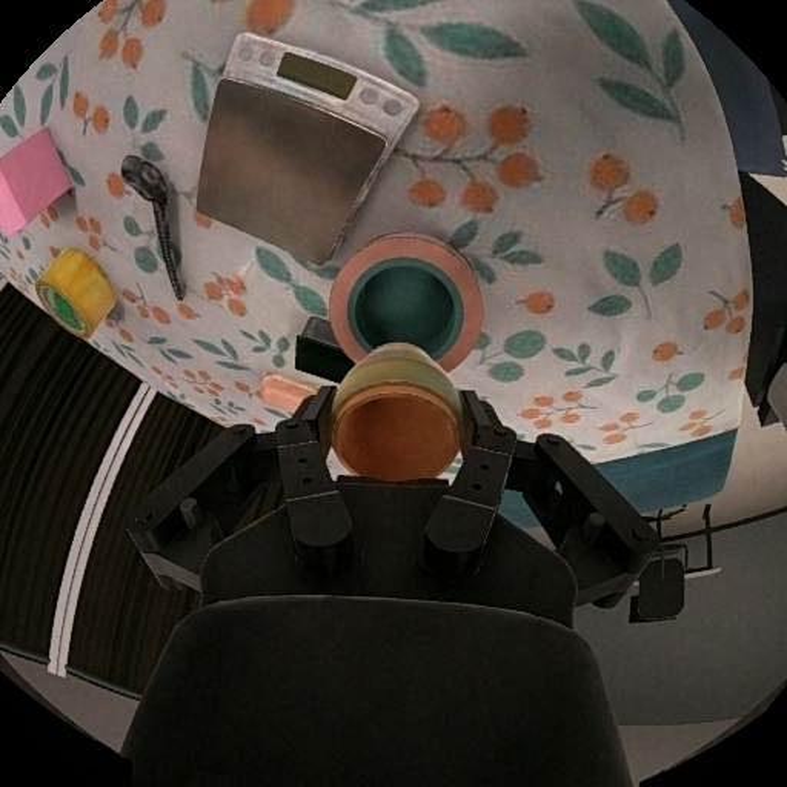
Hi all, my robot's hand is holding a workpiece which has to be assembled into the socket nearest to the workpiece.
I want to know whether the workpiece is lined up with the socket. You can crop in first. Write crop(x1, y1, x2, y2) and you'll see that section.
crop(260, 160, 540, 440)
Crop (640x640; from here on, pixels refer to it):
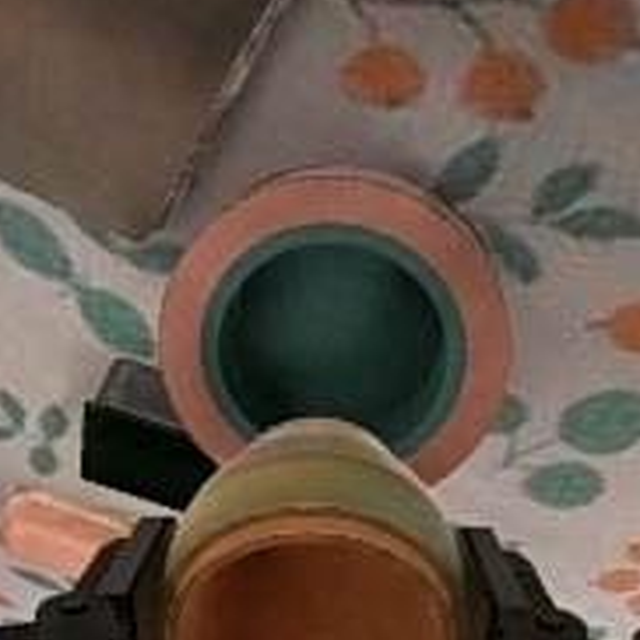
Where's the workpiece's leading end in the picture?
(317, 494)
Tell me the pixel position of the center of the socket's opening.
(331, 355)
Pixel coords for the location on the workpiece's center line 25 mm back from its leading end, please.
(315, 555)
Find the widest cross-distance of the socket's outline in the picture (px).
230
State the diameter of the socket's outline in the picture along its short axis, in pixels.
215
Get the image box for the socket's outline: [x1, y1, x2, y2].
[218, 242, 447, 459]
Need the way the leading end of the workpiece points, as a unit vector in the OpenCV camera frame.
[0.03, -0.54, 0.84]
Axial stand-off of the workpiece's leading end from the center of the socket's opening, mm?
Hard to tell from this far: about 19 to 39 mm. A closer look would settle it.
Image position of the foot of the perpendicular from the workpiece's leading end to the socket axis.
(319, 395)
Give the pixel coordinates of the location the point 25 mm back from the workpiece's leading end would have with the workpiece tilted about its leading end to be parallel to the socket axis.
(304, 553)
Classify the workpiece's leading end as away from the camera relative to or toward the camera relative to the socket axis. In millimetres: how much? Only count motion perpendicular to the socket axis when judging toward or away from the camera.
24 mm away
